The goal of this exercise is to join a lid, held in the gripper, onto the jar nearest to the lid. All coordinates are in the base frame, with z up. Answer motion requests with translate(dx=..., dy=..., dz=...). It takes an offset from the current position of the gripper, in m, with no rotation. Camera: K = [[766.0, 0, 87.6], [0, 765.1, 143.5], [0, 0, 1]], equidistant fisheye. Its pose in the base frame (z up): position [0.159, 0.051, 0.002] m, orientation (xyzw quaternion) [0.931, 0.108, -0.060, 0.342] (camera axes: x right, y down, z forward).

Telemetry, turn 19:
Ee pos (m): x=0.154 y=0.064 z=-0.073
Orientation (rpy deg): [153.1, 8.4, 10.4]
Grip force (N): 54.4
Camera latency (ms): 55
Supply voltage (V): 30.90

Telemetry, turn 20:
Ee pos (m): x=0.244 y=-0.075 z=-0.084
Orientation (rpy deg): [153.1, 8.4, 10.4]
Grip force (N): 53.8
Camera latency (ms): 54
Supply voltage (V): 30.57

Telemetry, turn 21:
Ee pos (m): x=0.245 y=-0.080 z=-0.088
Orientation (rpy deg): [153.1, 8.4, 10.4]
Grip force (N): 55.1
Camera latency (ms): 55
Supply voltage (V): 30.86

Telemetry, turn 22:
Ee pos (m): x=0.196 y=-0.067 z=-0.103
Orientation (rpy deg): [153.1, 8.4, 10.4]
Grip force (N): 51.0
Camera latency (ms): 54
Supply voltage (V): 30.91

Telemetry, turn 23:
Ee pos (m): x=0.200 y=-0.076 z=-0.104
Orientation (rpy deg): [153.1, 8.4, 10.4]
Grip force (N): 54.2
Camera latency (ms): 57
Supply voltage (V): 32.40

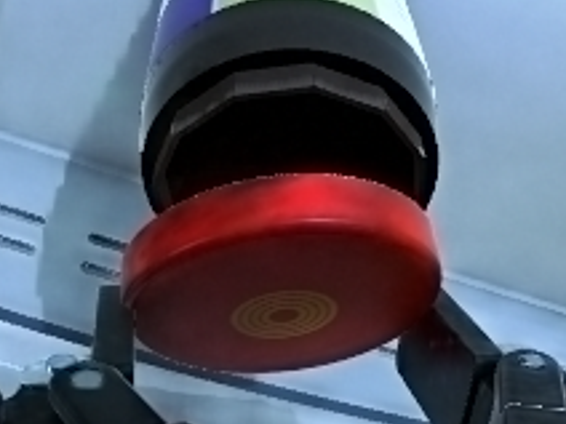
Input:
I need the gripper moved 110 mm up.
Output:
translate(dx=0.000, dy=0.000, dz=0.110)

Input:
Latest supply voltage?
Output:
32.40 V
